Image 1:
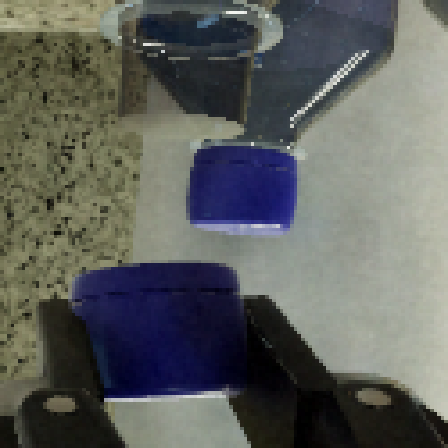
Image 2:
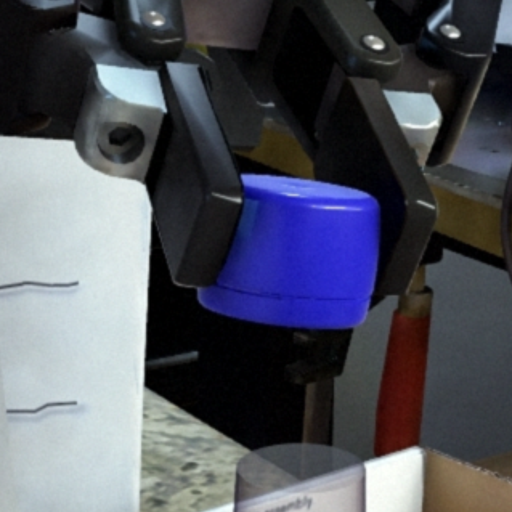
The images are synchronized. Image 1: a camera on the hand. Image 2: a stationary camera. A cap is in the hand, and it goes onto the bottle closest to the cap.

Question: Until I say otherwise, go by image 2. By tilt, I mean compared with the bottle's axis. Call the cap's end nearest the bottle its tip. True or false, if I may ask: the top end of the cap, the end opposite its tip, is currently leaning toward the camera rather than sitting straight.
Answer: False
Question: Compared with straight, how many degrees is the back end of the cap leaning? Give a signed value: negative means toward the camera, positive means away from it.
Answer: +8.8°
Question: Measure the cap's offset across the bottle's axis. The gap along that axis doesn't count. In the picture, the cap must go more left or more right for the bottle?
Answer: More right
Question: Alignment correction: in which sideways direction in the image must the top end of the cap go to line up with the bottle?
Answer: Left
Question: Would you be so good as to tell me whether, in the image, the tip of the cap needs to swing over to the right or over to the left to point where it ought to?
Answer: It needs to swing 6.0° over to the right.
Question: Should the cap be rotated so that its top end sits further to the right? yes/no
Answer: no
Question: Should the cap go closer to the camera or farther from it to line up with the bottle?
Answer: Closer
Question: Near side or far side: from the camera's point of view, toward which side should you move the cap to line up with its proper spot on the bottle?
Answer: Near side
